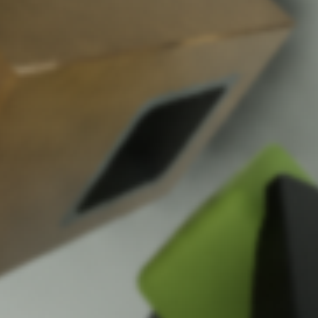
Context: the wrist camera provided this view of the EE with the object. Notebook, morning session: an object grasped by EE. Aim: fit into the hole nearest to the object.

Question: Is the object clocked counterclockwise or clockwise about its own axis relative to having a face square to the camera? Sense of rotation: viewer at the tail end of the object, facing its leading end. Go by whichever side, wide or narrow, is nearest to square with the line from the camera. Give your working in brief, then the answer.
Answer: Across its leading end, its midline runs from (160, 246) to (256, 158)
Square to the camera, that would run from (150, 258) to (260, 152)
So it's rolled about 31° counterclockwise
Answer: Counterclockwise
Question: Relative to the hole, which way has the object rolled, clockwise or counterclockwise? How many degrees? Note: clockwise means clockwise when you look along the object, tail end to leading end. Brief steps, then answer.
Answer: Across its leading end, its midline runs from (160, 246) to (256, 158)
Matched to the hole, that would run from (163, 243) to (254, 160)
So it's rolled about 5° clockwise
Answer: Clockwise, 5°
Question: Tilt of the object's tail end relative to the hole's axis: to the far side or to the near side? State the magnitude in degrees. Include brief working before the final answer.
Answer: If it were straight, the object would be seen about 79° from end-on
It's seen about 93° from end-on
Its tail end leans 93 - 79 = 14° to the far side, so its leading end points to the near side
Answer: Far side, 14°
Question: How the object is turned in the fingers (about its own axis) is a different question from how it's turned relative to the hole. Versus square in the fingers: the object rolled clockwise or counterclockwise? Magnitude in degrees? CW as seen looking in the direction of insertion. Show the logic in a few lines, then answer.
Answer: Across its leading end, its midline runs from (160, 246) to (256, 158)
Square in the fingers, that would run from (168, 237) to (249, 165)
So it's rolled about 14° clockwise
Answer: Clockwise, 14°
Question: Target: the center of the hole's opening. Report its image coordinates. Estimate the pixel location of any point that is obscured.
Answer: (155, 146)
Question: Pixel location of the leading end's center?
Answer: (206, 203)
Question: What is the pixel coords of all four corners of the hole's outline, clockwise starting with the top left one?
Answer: (147, 107), (231, 83), (162, 176), (70, 218)
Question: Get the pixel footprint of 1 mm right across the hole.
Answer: 5.4
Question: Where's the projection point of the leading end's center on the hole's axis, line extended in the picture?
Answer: (208, 209)
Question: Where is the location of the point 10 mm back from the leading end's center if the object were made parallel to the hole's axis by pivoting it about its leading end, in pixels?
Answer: (245, 249)
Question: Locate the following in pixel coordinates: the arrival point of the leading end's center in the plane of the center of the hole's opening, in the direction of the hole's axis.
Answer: (152, 139)
